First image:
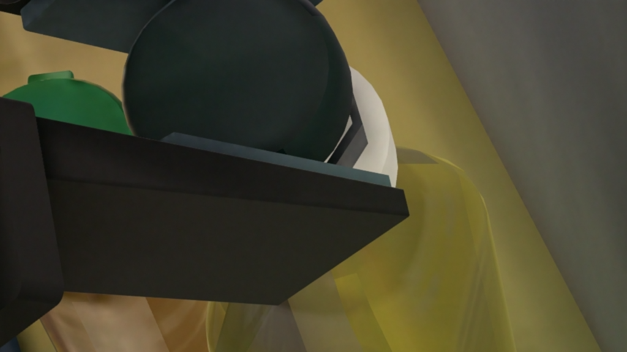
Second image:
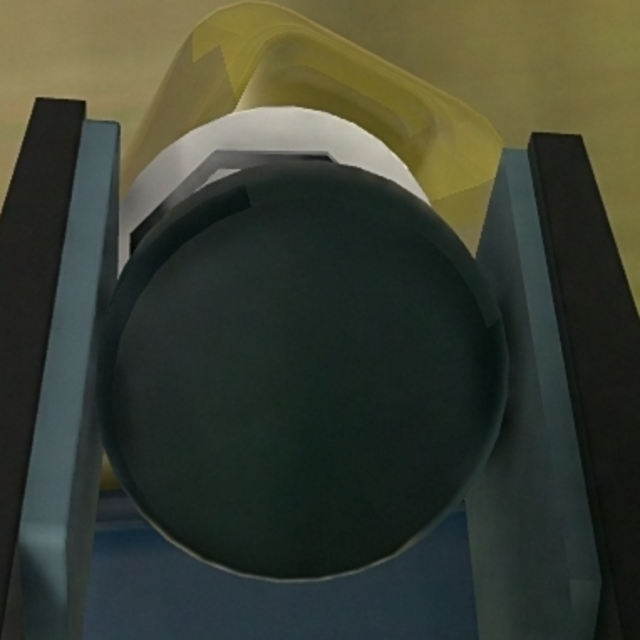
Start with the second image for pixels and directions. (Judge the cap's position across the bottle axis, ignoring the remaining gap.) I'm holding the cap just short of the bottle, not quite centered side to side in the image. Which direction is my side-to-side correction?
Leftward.

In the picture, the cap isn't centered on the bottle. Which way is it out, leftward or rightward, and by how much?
Rightward, 2.9 mm

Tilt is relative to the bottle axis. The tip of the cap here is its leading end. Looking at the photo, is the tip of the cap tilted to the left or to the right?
To the left.

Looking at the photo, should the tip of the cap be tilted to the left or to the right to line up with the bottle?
To the right.

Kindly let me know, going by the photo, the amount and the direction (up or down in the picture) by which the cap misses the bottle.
Down, 3.0 mm

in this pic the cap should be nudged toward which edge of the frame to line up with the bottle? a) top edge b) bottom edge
a

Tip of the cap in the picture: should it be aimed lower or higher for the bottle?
lower
